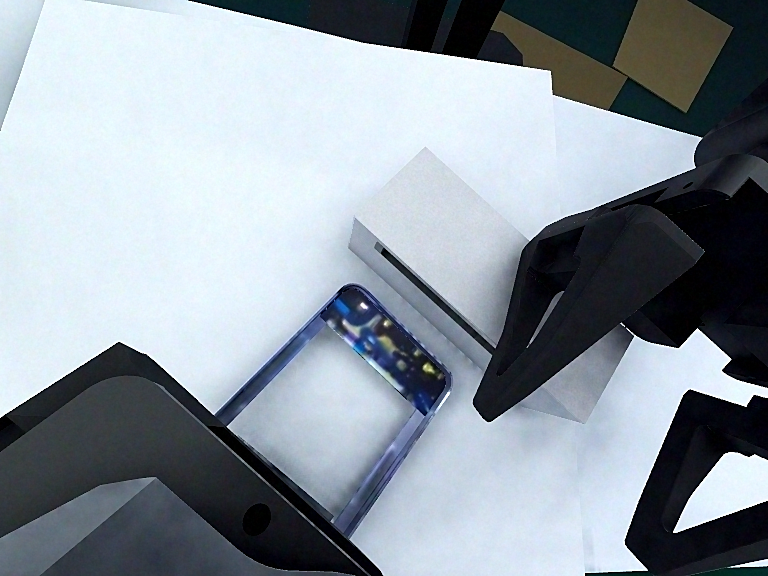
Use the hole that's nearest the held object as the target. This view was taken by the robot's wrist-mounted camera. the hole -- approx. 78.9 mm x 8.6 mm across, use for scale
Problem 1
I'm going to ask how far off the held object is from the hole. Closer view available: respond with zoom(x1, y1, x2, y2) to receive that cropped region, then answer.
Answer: zoom(180, 230, 500, 550)
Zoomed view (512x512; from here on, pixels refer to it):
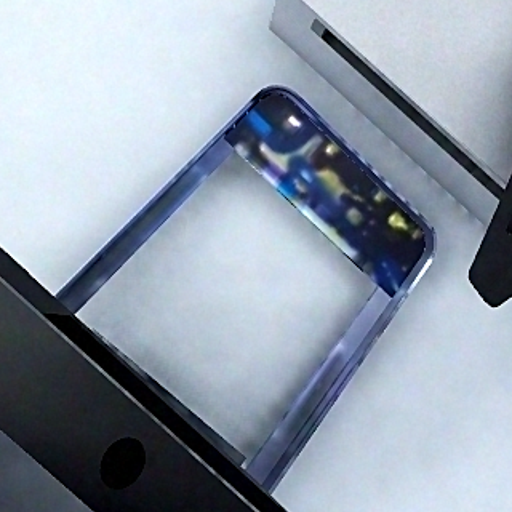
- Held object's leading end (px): (360, 158)
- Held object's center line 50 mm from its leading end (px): (254, 284)
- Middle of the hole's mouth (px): (423, 123)
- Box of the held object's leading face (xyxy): [282, 81, 439, 230]
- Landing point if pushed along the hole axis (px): (388, 124)
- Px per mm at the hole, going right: 3.5
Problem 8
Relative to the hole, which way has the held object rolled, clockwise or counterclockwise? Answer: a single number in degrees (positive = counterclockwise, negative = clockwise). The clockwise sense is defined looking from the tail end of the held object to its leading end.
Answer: -4.7
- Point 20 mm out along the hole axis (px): (380, 176)
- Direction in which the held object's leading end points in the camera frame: [0.64, -0.68, 0.36]
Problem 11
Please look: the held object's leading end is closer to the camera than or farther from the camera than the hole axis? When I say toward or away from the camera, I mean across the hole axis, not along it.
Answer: Farther
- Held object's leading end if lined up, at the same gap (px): (391, 162)
